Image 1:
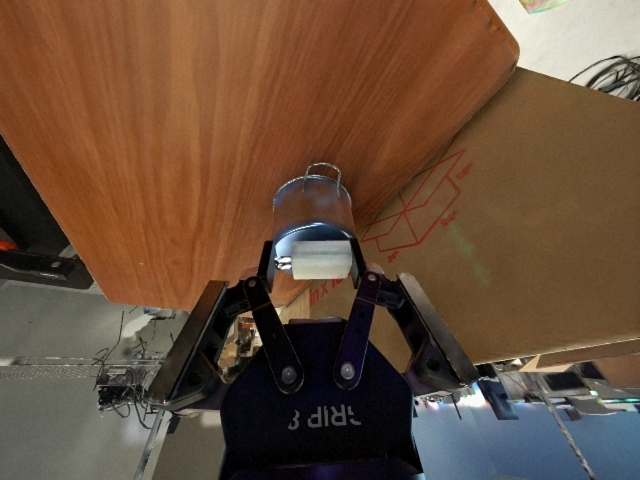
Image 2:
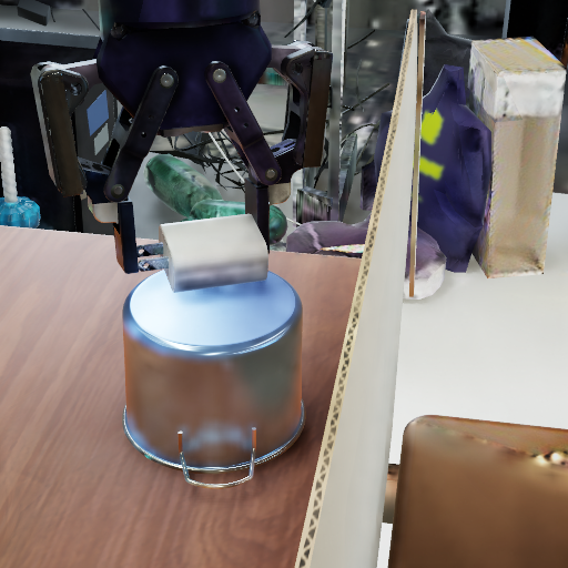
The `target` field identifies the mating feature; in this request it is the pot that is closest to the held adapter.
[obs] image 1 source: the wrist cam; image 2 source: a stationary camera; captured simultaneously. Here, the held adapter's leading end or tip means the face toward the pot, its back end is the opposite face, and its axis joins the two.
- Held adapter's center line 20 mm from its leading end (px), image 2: [212, 238]
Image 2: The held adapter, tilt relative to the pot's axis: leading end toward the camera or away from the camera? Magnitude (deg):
Away, 6°
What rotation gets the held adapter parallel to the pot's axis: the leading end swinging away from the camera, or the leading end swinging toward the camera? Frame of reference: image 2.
Toward
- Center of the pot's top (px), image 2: [214, 299]
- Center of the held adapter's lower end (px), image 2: [212, 271]
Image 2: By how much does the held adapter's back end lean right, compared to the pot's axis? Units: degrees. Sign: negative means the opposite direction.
1
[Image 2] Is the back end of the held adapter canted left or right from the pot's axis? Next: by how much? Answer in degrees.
Right, 1°
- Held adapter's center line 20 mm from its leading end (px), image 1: [321, 269]
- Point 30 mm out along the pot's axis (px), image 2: [213, 245]
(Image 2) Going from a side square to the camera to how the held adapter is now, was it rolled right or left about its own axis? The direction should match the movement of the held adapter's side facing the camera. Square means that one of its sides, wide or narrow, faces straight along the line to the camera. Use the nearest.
Right
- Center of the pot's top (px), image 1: [315, 256]
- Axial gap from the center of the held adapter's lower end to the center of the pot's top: 5.5 mm
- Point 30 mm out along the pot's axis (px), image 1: [316, 284]
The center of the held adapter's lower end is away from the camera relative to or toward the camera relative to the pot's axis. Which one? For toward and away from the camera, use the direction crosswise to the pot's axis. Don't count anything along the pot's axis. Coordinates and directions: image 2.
Away
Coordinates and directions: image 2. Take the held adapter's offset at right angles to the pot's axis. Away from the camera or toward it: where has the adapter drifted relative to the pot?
Away from it
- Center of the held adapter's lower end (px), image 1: [320, 249]
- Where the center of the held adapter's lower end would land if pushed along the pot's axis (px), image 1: [319, 244]
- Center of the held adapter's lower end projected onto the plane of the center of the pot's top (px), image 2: [212, 280]
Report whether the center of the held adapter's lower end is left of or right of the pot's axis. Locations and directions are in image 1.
Right
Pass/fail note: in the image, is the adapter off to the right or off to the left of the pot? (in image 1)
Off to the right
